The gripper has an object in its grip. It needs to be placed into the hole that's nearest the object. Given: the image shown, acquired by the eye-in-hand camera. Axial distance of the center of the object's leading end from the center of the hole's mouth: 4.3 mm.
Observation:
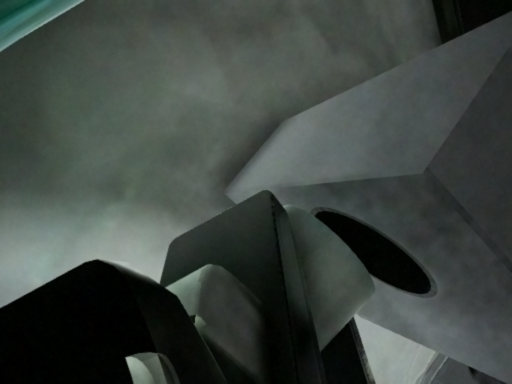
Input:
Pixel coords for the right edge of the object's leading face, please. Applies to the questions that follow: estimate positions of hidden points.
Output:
x=373, y=294
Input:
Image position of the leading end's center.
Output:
x=326, y=249
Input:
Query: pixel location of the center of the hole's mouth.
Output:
x=368, y=253
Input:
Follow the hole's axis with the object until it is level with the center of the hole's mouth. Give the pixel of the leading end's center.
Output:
x=339, y=231
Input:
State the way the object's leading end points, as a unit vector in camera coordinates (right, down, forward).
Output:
[0.72, -0.65, 0.23]
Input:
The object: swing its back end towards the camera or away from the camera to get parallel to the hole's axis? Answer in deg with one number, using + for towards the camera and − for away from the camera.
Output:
-1.1
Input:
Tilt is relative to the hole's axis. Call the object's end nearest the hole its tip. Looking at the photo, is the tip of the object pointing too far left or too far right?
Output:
It's pointing too far right.
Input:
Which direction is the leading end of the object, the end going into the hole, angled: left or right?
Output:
right
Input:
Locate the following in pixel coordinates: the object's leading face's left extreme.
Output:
x=283, y=208
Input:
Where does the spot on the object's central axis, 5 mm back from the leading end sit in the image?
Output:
x=308, y=268
